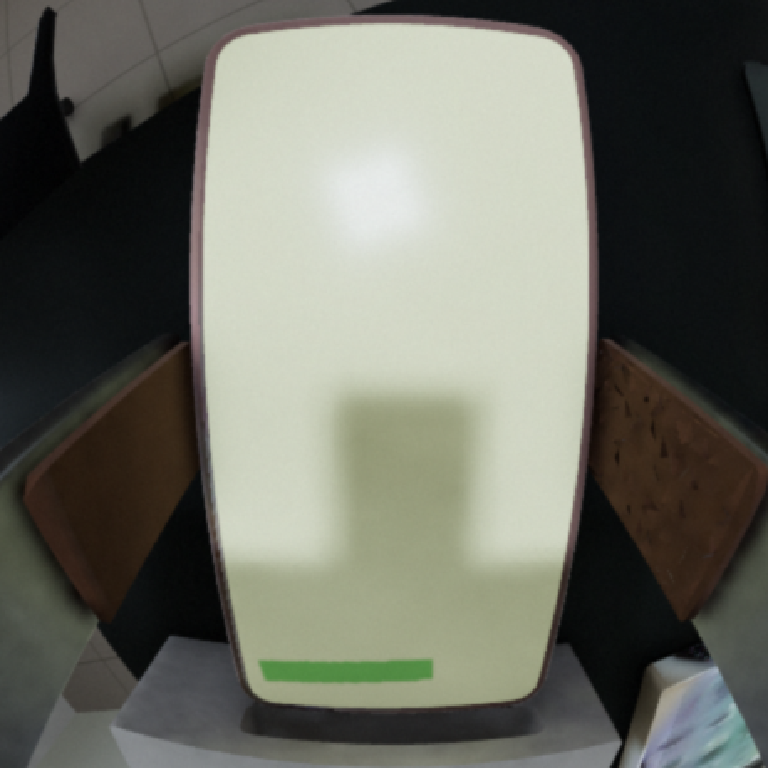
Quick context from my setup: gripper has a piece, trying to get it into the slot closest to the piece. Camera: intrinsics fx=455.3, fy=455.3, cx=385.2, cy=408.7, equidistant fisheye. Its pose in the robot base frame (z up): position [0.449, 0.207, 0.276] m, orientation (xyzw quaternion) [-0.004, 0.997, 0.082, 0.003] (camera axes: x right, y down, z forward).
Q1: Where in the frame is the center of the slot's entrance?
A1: [392, 728]
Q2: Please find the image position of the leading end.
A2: [391, 704]
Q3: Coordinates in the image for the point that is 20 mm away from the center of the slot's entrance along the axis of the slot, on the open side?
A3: [394, 676]
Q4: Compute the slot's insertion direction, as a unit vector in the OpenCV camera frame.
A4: [-0.01, 0.99, 0.16]
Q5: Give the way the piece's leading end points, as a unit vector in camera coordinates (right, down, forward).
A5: [0.00, 0.98, 0.19]
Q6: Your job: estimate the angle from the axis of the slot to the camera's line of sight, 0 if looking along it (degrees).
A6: 40
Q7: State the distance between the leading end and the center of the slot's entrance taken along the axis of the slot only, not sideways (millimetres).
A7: 5.5
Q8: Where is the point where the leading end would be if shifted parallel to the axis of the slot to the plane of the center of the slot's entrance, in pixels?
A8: [391, 718]
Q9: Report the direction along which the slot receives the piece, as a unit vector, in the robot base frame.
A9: [0.00, 1.00, 0.00]
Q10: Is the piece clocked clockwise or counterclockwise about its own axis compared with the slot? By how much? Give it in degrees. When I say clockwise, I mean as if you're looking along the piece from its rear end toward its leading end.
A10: 0 deg
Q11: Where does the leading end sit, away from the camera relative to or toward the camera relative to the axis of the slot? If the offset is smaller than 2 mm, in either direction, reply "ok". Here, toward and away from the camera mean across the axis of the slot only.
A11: Away
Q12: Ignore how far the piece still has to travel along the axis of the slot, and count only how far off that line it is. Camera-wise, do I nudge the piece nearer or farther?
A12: nearer
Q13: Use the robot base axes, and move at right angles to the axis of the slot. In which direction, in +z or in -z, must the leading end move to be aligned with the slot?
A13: +z
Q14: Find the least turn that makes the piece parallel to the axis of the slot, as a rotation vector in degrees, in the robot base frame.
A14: [2, 0, 0]
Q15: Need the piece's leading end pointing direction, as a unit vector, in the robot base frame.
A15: [-0.01, 1.00, -0.03]
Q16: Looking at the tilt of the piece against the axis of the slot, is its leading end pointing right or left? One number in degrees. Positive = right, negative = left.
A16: 0
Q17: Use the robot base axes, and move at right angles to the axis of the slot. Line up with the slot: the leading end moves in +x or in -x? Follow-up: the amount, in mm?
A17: 0.4 mm -x
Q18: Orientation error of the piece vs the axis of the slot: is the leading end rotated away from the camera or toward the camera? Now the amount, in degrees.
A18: 2 deg away
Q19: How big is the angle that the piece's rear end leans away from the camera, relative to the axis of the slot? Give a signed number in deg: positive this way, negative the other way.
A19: -2
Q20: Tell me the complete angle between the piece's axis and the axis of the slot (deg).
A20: 2
